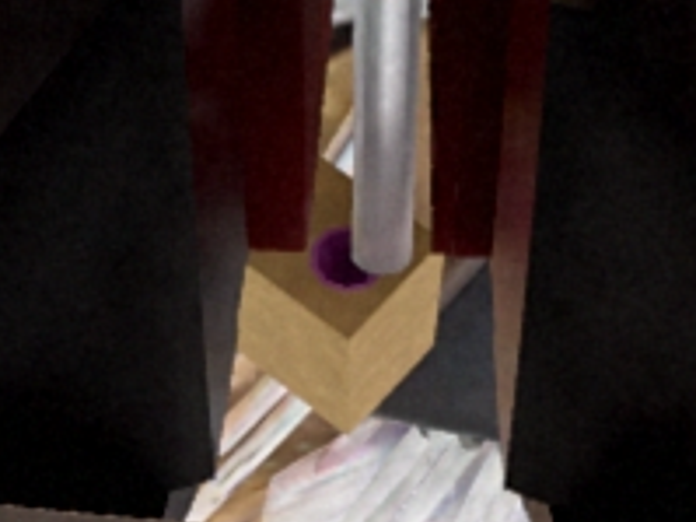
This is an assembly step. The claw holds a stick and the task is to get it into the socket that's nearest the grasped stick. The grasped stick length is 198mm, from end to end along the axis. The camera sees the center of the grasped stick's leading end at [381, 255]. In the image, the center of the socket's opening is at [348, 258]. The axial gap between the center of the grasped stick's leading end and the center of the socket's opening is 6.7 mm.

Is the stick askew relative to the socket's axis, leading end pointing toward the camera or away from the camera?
Toward
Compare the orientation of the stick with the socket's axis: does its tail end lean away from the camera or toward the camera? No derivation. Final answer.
Away
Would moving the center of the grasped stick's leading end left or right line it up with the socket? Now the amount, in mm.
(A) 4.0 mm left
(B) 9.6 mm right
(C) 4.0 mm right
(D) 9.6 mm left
A
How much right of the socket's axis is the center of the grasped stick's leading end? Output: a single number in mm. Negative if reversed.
4.0
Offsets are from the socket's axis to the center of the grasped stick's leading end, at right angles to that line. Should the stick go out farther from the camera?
Yes
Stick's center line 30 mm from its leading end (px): [387, 46]
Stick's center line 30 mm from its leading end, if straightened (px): [388, 100]
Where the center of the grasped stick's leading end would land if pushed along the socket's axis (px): [380, 283]
